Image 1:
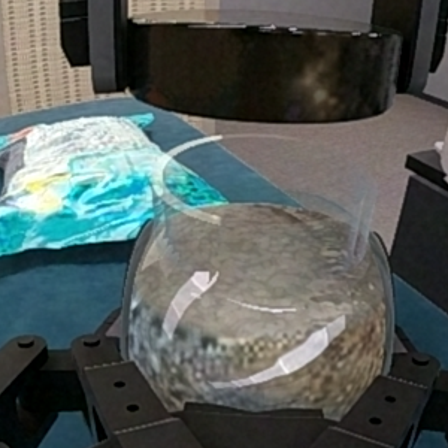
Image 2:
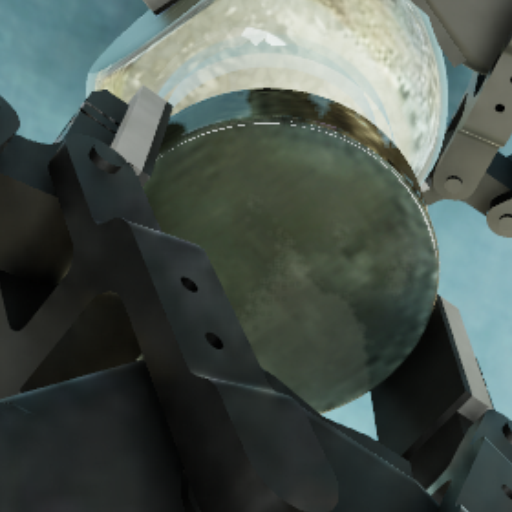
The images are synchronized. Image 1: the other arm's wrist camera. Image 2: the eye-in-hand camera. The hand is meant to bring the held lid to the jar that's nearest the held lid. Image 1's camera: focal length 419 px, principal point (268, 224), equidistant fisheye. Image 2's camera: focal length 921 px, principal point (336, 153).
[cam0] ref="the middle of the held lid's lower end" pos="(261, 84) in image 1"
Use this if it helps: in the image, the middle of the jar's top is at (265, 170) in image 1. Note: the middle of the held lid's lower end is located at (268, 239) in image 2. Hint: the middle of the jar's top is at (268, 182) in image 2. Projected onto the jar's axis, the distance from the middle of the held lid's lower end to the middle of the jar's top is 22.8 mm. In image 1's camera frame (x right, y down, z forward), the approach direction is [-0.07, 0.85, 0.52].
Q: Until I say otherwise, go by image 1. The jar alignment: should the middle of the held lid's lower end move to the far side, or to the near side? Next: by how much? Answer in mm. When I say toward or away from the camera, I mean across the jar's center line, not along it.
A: near side, 2 mm
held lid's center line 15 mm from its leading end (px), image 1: (265, 25)
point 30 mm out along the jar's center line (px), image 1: (273, 58)
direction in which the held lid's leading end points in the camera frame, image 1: [-0.06, 0.85, 0.52]
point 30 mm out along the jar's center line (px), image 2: (266, 243)
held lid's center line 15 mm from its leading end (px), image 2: (268, 275)
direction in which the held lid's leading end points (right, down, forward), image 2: [-0.06, -0.37, 0.93]
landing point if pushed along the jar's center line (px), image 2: (269, 194)
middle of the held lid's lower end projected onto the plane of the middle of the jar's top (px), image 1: (256, 167)
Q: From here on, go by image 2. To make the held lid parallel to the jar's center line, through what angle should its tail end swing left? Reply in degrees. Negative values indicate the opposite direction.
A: 0
